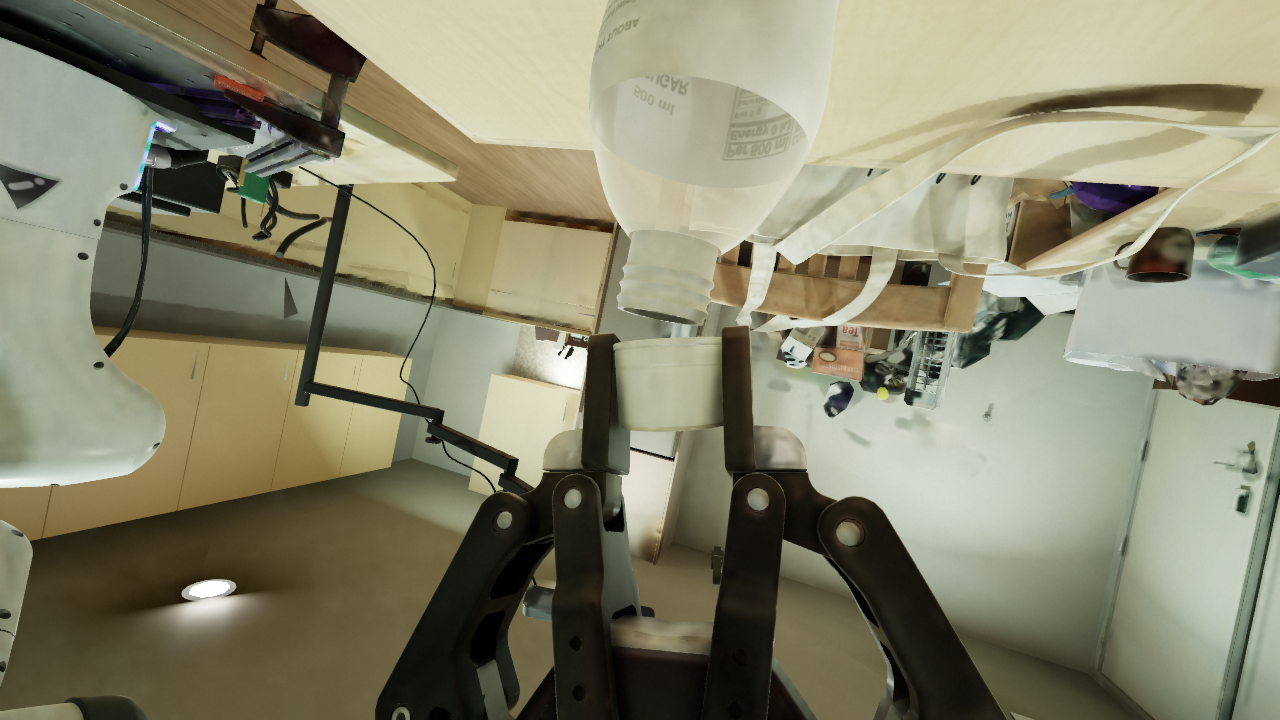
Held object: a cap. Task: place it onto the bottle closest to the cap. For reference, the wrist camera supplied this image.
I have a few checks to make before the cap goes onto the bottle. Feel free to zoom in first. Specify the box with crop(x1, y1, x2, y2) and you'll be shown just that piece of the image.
crop(550, 250, 790, 490)
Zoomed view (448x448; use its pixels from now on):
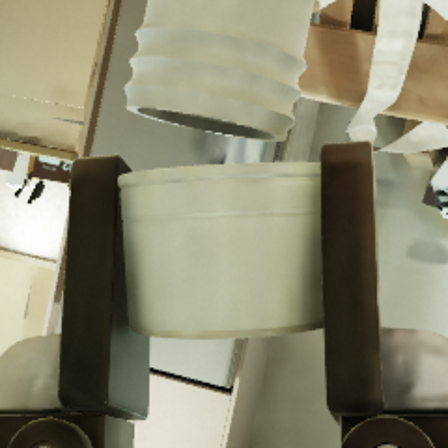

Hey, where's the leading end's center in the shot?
(224, 171)

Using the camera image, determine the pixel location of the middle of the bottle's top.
(205, 124)

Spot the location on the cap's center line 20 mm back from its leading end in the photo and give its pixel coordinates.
(230, 304)

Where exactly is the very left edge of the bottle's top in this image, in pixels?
(125, 108)

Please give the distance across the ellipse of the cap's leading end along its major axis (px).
216 px

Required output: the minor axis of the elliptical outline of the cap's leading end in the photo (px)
14 px

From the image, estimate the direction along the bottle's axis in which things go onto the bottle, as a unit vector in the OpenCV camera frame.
[0.20, -0.98, 0.00]

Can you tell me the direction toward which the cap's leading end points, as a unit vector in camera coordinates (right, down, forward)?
[-0.05, -1.00, 0.03]

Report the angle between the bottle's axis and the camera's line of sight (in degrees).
84.7 deg

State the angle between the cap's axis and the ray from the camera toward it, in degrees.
86.4 deg

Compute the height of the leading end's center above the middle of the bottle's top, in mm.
6.6 mm

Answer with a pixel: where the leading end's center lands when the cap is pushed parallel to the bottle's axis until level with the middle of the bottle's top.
(233, 128)

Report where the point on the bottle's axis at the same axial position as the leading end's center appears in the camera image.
(196, 166)

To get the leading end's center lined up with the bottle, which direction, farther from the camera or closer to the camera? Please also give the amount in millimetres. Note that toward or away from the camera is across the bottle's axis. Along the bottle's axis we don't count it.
Can't tell exactly from this view: somewhere between 3.0 mm closer and 10.0 mm farther. A closer look or another angle would help.

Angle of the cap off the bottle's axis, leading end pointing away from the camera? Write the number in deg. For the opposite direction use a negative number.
1.3

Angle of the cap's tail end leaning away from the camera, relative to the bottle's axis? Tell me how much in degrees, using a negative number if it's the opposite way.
-1.3

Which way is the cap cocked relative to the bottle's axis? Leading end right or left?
Left

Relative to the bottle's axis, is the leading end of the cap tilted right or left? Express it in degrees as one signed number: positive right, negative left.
-14.4
